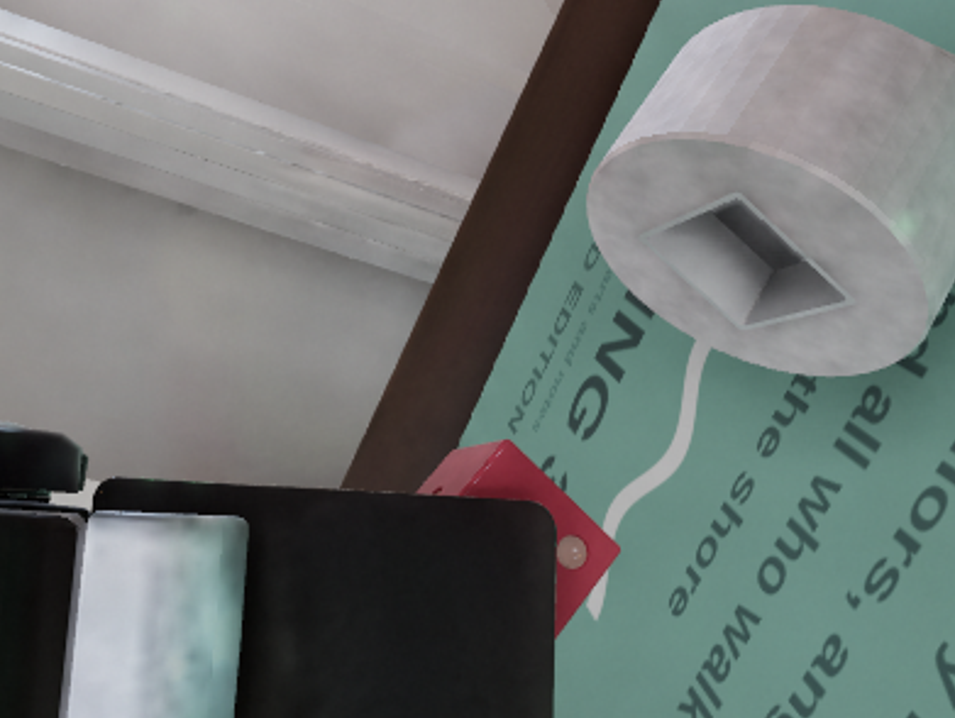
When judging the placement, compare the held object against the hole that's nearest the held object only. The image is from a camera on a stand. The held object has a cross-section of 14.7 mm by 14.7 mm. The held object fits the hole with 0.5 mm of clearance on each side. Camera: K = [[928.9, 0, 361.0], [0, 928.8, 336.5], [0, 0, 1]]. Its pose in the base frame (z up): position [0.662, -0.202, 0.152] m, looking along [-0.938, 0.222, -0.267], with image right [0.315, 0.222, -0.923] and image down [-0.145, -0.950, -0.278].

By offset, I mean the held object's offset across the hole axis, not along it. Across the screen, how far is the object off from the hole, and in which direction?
5.3 mm to the left
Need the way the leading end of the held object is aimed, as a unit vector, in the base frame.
[0.03, 0.87, -0.49]
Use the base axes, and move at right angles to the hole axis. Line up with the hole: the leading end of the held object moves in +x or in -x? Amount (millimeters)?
+x, 1.7 mm
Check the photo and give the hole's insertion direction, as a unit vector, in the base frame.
[0.00, 0.91, -0.41]
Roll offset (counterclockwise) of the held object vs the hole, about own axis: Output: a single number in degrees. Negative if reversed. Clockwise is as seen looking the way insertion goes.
3
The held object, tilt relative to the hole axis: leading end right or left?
right
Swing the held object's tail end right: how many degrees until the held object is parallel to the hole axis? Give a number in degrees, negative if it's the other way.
6
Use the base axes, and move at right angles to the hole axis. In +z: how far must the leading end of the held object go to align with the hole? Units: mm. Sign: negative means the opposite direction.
-4.7
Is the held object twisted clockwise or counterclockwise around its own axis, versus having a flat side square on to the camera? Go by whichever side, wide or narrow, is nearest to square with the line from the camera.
clockwise
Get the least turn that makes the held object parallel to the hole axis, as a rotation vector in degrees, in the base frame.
[5, 1, 1]
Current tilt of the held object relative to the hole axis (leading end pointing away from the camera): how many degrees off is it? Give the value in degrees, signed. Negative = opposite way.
1
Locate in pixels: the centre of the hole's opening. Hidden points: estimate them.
x=739, y=267
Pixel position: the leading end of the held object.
x=533, y=494
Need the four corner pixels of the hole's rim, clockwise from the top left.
x=644, y=238, x=738, y=197, x=848, y=300, x=741, y=326
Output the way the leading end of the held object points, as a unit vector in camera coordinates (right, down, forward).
[0.65, -0.70, 0.30]
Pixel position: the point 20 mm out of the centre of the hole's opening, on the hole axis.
x=650, y=412
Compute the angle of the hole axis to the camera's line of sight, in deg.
56°
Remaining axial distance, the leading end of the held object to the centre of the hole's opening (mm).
34.1 mm
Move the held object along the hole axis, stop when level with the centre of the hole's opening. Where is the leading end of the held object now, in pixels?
x=696, y=240
